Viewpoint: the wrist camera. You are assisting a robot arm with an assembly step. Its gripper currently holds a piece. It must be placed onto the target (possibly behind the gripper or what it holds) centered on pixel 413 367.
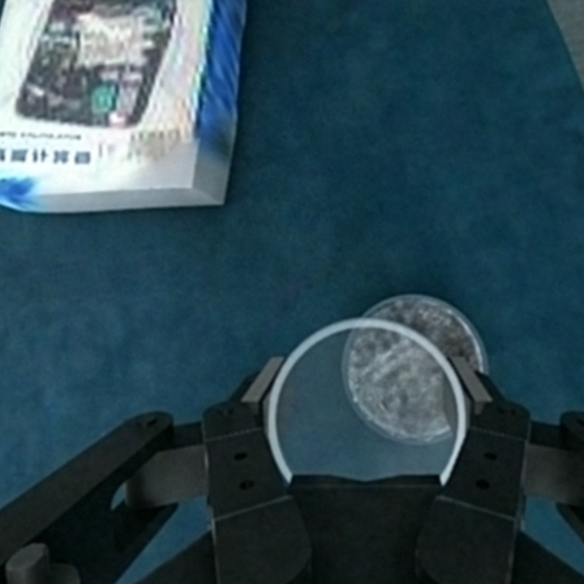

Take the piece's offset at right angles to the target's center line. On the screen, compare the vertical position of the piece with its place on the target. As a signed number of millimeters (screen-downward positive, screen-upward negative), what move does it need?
-9.2 mm
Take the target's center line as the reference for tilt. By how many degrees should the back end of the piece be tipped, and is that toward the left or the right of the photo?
7.3°, toward the left.
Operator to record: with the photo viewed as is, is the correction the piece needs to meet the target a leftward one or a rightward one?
Rightward
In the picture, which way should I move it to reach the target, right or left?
right
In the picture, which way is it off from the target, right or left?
left
